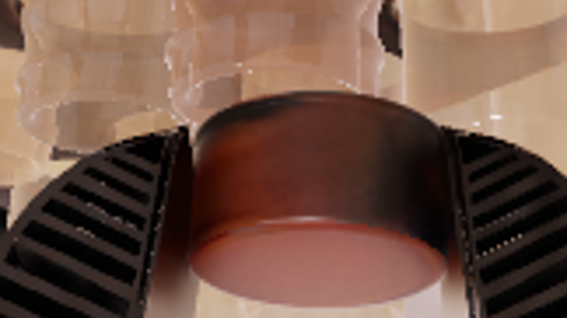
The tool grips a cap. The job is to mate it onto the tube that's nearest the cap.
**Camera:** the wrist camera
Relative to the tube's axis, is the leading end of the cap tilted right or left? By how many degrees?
right, 2°
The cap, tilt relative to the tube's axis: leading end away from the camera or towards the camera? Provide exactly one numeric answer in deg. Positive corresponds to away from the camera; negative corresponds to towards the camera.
5
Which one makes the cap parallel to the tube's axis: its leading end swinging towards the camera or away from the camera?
towards
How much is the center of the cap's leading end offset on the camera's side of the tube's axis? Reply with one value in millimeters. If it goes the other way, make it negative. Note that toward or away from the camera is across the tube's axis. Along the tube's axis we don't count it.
1.9
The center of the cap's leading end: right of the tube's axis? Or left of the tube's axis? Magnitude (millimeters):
right, 5.9 mm
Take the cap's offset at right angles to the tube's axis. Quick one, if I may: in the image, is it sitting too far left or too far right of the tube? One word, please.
right
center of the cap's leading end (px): [322, 146]
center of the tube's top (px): [274, 106]
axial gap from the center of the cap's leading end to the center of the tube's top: 5.7 mm
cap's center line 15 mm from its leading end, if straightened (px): [321, 274]
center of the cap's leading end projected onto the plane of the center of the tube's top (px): [322, 101]
